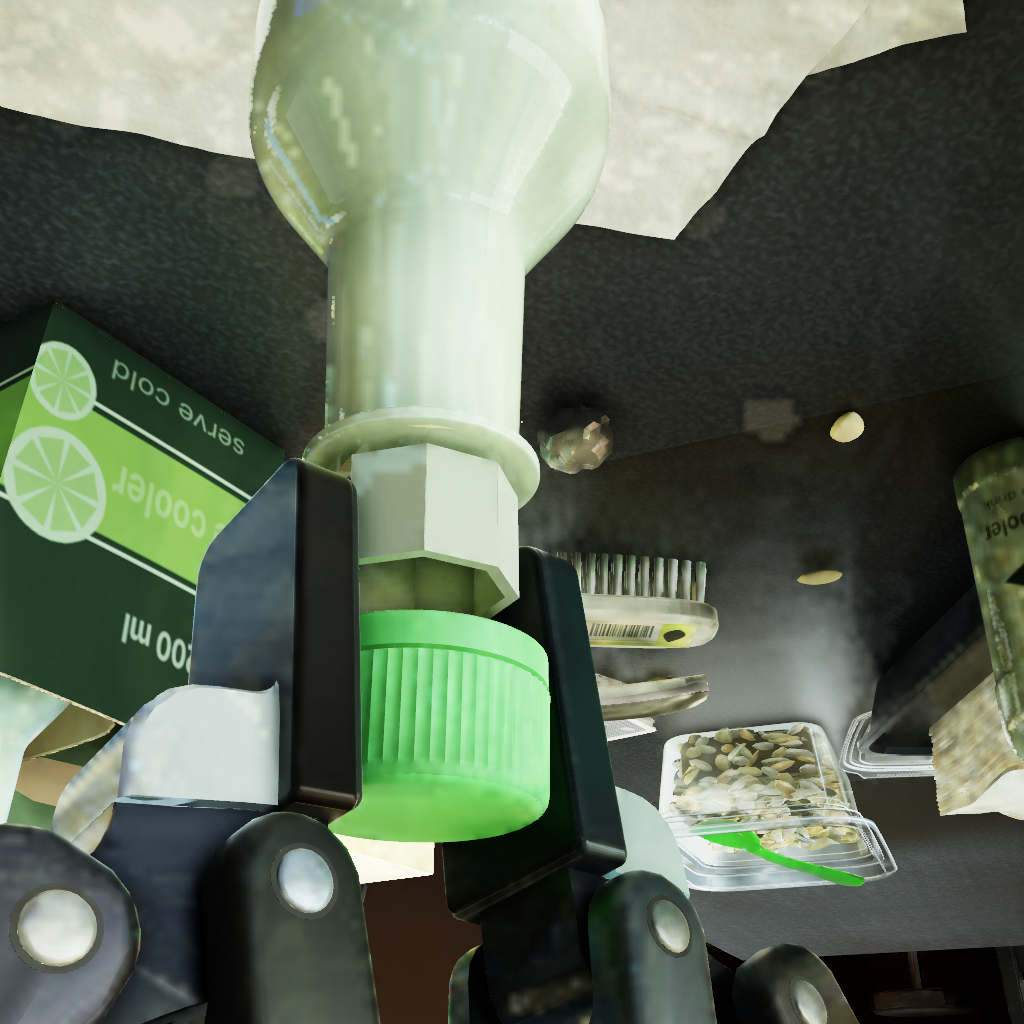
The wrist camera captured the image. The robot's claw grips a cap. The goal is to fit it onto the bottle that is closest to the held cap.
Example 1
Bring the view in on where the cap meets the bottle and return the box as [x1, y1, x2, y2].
[230, 520, 610, 900]
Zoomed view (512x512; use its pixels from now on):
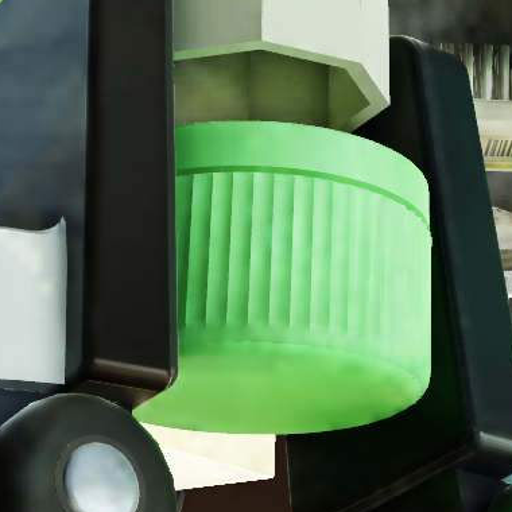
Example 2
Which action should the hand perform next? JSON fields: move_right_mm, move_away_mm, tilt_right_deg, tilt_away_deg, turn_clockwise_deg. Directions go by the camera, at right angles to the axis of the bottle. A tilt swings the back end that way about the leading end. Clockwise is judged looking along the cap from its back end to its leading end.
{"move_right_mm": -0.4, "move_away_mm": -0.5, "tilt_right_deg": 0, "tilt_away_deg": 1, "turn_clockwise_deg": 0}
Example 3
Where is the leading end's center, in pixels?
(256, 189)
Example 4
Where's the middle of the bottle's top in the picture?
(254, 100)
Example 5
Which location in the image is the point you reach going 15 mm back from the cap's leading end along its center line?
(248, 386)
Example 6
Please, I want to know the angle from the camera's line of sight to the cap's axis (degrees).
68.6 degrees
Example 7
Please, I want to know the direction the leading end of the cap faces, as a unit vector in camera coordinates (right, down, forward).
[0.00, -0.88, 0.48]
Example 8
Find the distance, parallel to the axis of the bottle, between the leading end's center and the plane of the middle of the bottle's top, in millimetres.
7 mm
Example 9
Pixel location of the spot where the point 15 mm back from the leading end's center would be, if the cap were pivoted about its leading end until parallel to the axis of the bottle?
(249, 386)
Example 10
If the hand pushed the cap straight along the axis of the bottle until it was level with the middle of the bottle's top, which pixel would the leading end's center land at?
(259, 103)
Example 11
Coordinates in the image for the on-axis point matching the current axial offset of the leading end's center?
(251, 186)
